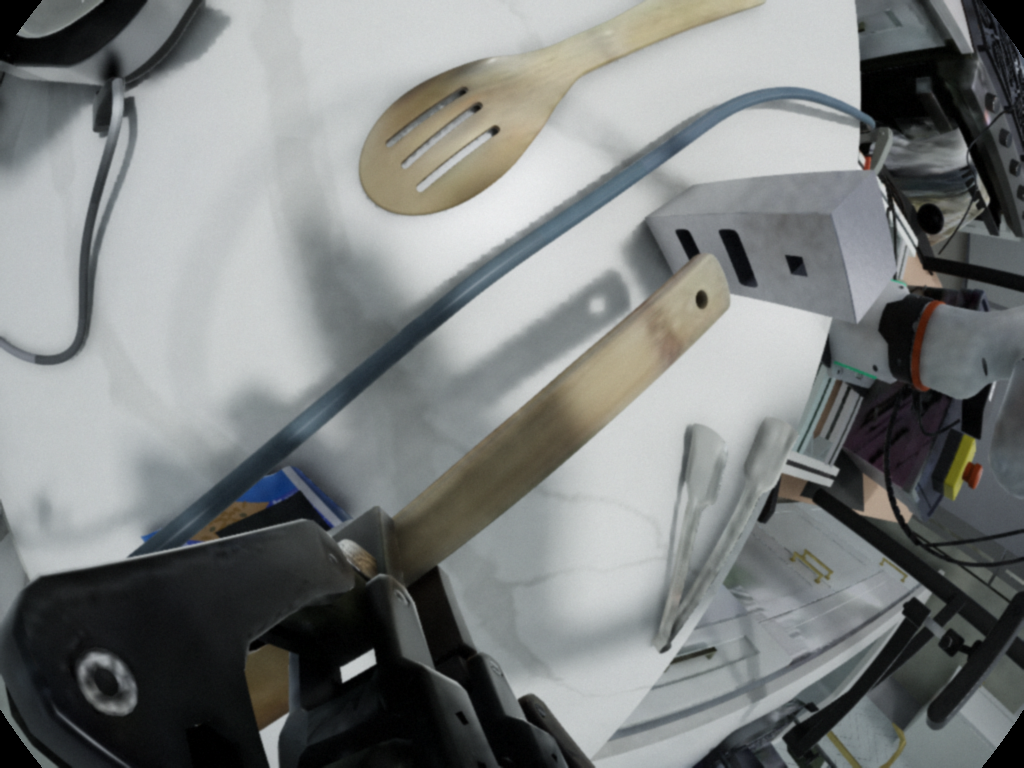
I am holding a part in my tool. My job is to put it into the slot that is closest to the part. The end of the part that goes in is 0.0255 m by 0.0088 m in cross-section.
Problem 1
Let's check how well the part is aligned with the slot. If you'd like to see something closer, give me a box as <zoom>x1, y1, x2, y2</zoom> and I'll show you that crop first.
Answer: <zoom>510, 190, 770, 450</zoom>
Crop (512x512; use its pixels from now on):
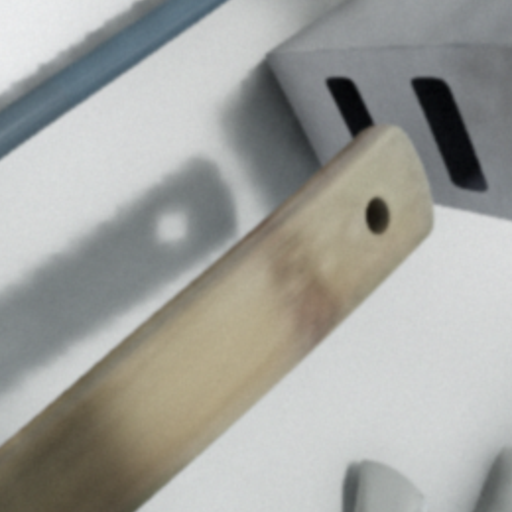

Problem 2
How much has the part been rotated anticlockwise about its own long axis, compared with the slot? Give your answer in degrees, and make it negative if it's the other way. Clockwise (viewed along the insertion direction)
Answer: 2

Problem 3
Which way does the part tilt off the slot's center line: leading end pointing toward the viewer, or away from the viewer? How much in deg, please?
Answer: 12 deg away

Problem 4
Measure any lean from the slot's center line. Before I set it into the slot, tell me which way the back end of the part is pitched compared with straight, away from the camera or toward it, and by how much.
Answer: Toward the camera by 12°

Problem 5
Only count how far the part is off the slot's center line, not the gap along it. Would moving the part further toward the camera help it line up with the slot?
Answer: No

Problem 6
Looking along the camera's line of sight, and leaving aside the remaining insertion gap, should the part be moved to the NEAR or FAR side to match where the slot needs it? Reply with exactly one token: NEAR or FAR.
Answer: FAR
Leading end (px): (410, 167)
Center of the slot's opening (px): (450, 135)
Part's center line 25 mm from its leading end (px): (344, 229)
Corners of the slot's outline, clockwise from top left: (408, 77), (445, 77), (490, 194), (453, 187)
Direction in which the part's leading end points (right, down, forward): [0.76, -0.61, 0.23]
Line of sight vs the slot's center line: 54 deg
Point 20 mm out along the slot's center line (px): (392, 183)
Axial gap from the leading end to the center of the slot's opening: 14.8 mm
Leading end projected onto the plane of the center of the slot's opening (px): (453, 132)
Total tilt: 13 deg
